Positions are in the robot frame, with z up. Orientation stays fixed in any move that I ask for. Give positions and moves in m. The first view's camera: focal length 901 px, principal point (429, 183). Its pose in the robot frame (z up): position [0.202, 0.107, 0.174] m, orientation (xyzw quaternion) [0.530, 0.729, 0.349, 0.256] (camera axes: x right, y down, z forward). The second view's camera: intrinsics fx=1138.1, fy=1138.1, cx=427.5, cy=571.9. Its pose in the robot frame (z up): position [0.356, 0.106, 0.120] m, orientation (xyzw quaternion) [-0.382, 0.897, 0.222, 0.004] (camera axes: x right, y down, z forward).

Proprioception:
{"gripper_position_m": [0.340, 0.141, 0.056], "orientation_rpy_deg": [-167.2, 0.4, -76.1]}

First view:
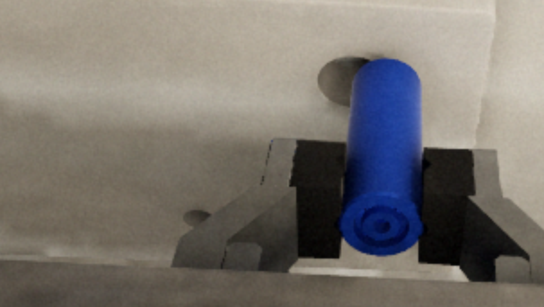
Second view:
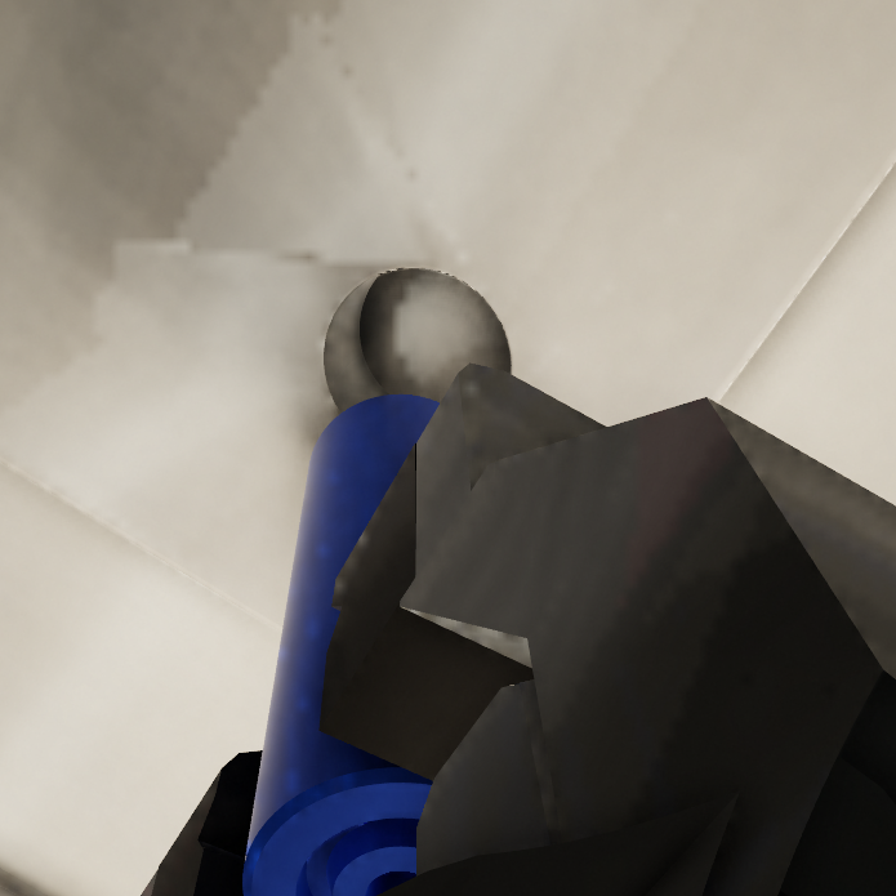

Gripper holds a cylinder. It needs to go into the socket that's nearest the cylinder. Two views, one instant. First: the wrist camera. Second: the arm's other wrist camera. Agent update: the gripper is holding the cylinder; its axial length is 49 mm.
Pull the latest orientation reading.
[-167.2, 0.4, -76.1]

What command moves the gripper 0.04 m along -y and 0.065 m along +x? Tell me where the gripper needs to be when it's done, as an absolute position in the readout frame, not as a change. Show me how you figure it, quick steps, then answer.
Now at [0.340, 0.141, 0.056]
Move by [0.065, -0.040, 0.000]
x: 0.340 + 0.065 = 0.405
y: 0.141 - 0.040 = 0.101
z: 0.056 + 0.000 = 0.056
Answer: [0.405, 0.101, 0.056]

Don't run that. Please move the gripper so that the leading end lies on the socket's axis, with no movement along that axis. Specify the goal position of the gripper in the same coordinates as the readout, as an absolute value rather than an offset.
[0.346, 0.134, 0.056]
